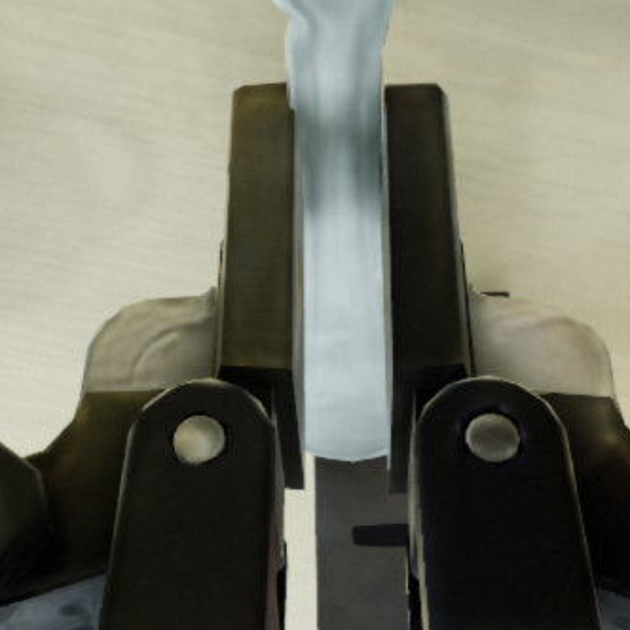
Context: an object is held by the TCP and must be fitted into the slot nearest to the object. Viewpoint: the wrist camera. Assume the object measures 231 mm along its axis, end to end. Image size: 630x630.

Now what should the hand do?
Swing the object's back end 4° toward the camera, pivoting on its leading end. Move the object 10 mm right and 10 mm toward the camera. Then push it straight in.
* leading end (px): (351, 454)
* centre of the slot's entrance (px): (414, 535)
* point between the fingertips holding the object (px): (341, 139)
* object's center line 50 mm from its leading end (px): (346, 299)
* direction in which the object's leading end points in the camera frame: [0.08, 0.60, 0.80]
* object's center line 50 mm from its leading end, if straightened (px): (342, 321)
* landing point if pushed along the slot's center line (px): (352, 475)
